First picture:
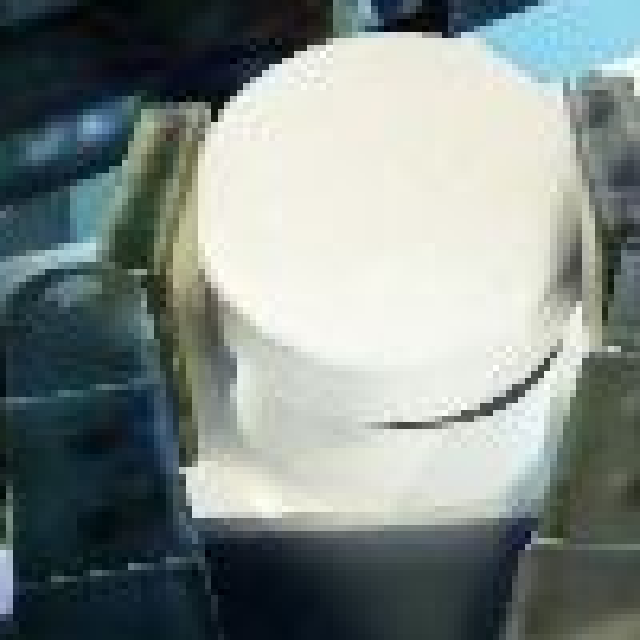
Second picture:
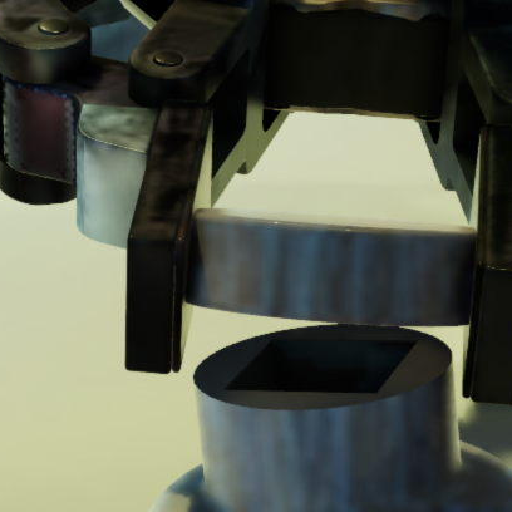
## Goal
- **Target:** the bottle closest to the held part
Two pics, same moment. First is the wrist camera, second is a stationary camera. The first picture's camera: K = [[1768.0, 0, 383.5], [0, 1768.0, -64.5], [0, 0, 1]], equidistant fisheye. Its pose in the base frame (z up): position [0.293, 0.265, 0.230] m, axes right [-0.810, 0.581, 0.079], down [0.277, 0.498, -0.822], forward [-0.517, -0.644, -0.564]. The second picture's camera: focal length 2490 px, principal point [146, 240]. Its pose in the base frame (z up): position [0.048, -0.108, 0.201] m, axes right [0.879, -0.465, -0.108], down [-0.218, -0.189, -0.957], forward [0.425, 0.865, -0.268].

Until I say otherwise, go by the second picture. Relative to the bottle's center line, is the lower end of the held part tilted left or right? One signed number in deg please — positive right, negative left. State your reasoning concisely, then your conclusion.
Lower end at [329, 311]
10 mm back along its center line: [334, 236]
If it were straight, that would be at [322, 239]
The difference has a component of 12.4 px right
At about 7.58 px/mm, that's 12.4 / 7.58 = 1.6 mm
Its top leans asin(1.6 / 10) = 9° that way, so its lower end points left
=> -9
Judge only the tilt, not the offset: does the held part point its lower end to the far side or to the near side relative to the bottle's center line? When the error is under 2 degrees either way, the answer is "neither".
near side
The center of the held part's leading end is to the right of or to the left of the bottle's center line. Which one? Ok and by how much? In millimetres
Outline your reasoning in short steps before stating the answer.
Lower end at [329, 311], bottle at [322, 364]
Gap along the axis ≈ 7.5 mm
Pushed straight on, it lands at [334, 364]
Its miss has a component of 12.3 px right
Scale that way ≈ 7.49 px/mm
Offset = 12.3 / 7.49 = 1.6 mm
=> right, 1.6 mm
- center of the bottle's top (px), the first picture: [403, 303]
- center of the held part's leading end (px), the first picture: [393, 252]
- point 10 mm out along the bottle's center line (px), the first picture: [411, 236]
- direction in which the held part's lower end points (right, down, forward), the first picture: [0.06, 0.66, 0.75]
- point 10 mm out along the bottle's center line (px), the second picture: [315, 293]
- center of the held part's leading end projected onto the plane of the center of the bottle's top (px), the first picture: [387, 302]
